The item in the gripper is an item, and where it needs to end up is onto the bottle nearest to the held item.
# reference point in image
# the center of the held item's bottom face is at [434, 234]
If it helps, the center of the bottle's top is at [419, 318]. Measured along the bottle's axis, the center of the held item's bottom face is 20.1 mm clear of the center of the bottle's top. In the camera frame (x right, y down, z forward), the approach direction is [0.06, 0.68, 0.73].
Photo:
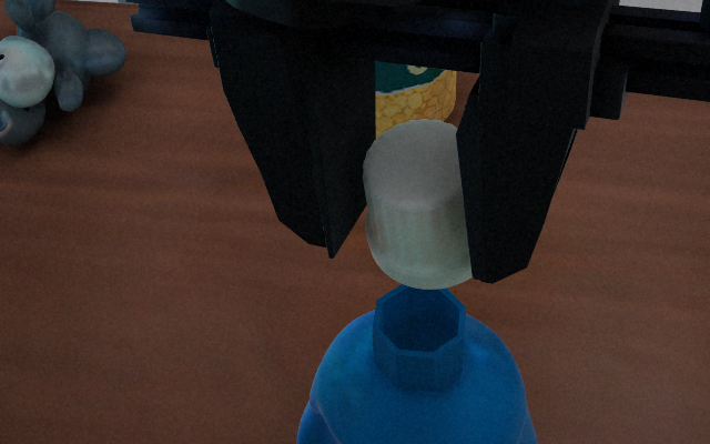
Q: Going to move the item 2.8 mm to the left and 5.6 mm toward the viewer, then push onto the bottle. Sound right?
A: No. Swing the item's upper end 7 deg to the right and 9 deg away from the viewer, pivoting on its leading end. Then make that move, and slide it straight on.
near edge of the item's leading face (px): [435, 291]
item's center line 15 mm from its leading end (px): [425, 190]
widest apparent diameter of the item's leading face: 131 px
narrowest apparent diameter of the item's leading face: 108 px
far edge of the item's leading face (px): [433, 182]
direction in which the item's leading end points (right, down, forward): [0.19, 0.56, 0.81]
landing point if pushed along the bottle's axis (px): [432, 297]
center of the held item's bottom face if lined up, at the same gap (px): [419, 255]
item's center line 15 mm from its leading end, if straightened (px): [435, 180]
